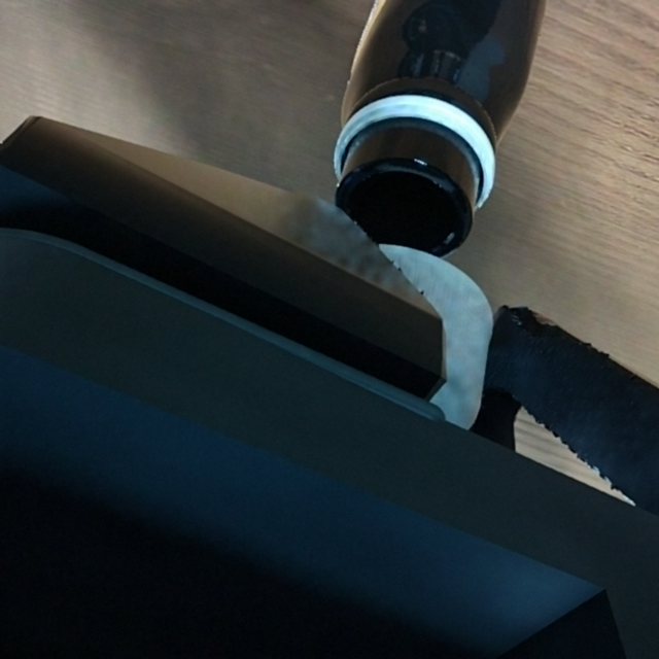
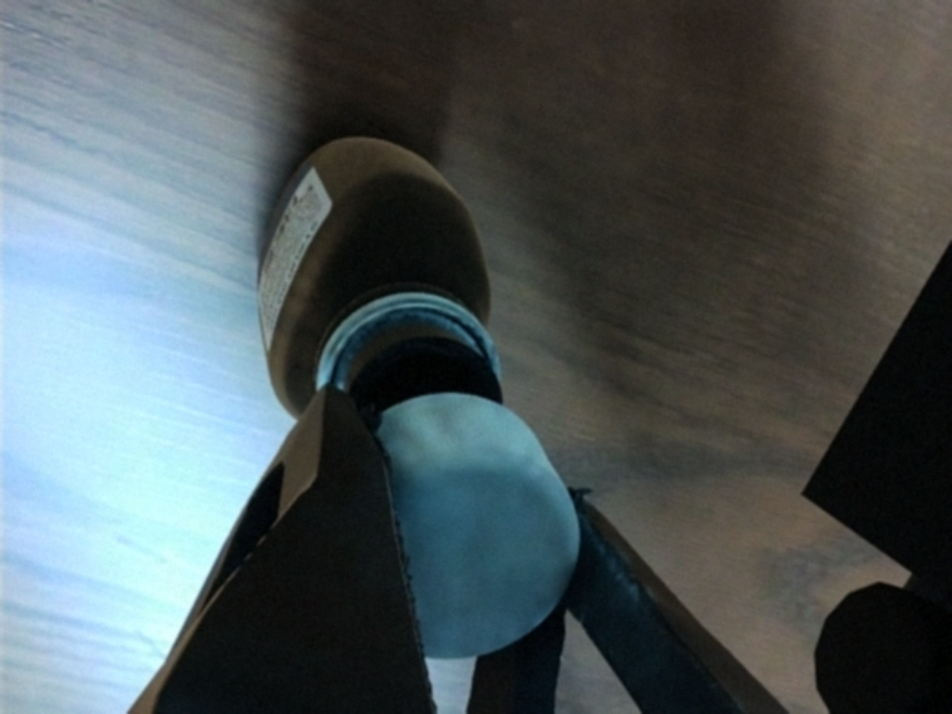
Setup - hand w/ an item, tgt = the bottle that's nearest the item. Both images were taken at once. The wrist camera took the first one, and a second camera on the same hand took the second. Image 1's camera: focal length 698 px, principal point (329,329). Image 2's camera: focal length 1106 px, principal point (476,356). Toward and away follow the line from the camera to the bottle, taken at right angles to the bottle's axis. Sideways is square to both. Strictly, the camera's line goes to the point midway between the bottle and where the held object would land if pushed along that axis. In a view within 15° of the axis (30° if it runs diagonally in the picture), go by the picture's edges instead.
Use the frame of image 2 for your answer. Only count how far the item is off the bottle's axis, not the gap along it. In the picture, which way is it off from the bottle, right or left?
left
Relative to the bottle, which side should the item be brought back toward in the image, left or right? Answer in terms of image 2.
Right
